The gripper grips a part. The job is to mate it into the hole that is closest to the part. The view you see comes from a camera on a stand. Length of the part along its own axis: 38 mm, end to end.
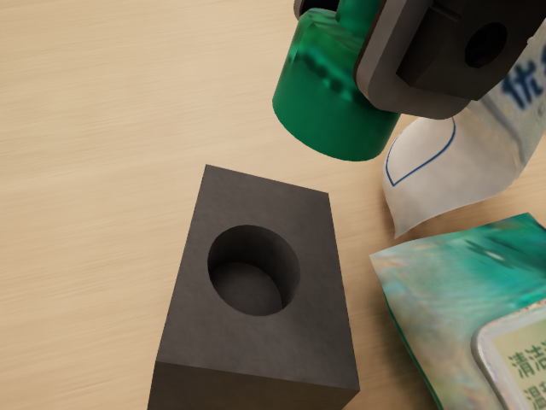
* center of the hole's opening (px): (255, 265)
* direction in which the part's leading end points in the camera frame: [-0.27, 0.73, 0.62]
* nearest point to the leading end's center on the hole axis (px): (313, 116)
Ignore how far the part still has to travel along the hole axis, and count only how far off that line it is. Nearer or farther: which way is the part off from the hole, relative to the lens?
Farther
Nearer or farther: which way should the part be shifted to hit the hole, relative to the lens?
Nearer
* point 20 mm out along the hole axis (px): (271, 223)
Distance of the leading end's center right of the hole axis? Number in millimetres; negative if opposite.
4
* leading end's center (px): (329, 119)
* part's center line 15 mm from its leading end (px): (353, 59)
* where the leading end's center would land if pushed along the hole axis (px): (267, 266)
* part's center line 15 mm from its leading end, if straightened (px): (354, 60)
